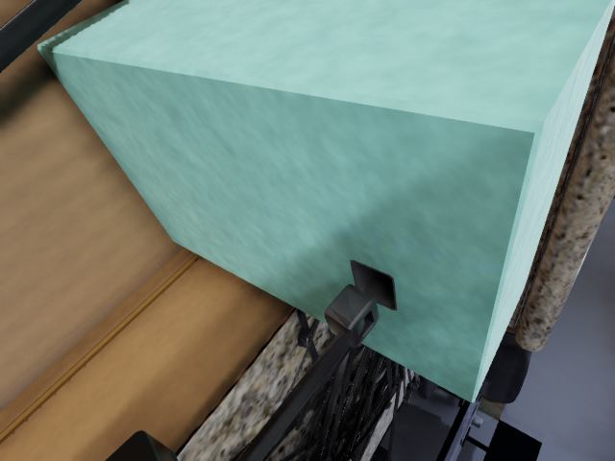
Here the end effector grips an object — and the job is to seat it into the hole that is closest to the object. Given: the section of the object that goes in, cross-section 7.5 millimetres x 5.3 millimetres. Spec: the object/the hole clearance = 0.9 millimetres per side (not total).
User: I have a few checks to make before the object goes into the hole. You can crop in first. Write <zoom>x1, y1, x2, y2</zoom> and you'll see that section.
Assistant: <zoom>120, 151, 430, 461</zoom>
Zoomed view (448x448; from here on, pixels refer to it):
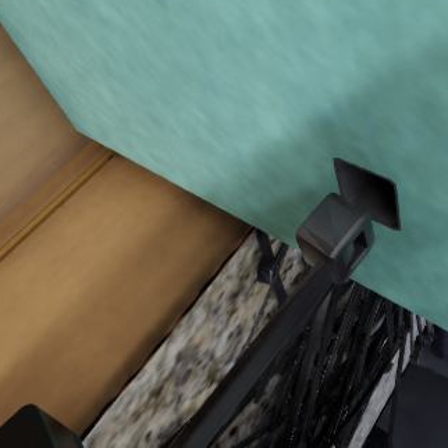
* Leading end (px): (357, 213)
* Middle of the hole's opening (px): (367, 195)
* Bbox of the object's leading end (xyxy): [333, 185, 379, 241]
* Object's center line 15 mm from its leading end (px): (271, 325)
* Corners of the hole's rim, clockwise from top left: (334, 158), (393, 183), (398, 230), (345, 205)
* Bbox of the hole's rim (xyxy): [334, 158, 398, 230]
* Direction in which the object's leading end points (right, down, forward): [0.63, -0.67, 0.40]
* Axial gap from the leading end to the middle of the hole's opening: 3 mm
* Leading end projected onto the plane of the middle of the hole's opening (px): (368, 196)
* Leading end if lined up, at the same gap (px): (355, 212)
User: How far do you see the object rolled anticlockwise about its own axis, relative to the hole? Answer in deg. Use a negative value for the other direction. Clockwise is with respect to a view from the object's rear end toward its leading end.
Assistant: -1
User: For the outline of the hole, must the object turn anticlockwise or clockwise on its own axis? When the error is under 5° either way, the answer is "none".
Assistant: none
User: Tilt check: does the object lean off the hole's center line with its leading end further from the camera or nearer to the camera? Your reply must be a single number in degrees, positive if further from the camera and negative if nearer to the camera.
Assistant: -3
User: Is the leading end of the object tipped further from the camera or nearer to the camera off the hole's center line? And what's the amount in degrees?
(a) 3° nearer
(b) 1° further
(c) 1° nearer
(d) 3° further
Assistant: a
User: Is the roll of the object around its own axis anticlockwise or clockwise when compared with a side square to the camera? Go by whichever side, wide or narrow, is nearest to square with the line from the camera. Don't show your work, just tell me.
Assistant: Anticlockwise
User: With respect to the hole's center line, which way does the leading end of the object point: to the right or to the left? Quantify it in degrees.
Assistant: 3° right
